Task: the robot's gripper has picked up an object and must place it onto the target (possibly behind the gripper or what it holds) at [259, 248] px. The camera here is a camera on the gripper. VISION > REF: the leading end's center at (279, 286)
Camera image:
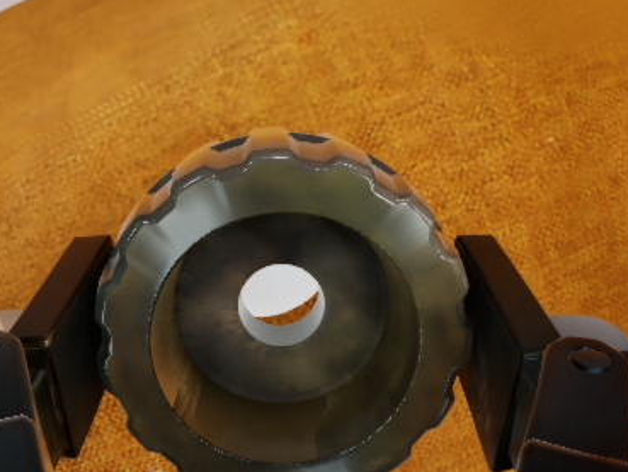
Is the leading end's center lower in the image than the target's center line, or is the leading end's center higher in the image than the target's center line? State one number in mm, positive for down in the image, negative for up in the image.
7
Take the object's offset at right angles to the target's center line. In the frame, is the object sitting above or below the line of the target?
Below
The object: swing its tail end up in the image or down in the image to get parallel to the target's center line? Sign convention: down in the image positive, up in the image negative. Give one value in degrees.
-3.2
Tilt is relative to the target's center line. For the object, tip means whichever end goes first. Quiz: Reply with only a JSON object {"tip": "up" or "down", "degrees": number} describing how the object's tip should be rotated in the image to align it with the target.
{"tip": "down", "degrees": 3.2}
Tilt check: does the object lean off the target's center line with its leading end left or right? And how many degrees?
right, 1.3°
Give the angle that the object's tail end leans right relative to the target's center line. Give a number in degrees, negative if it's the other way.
-1.3
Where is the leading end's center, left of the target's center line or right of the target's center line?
right
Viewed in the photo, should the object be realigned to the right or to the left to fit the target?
Left
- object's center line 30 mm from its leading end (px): (285, 344)
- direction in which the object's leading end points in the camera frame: [-0.05, -0.26, 0.96]
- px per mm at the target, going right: 5.2
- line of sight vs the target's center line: 10.2°
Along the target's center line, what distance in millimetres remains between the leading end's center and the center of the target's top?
Hard to tell when looking along the axis: roughly 0 to 14 mm. A look from the side would settle it.
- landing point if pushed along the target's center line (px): (278, 283)
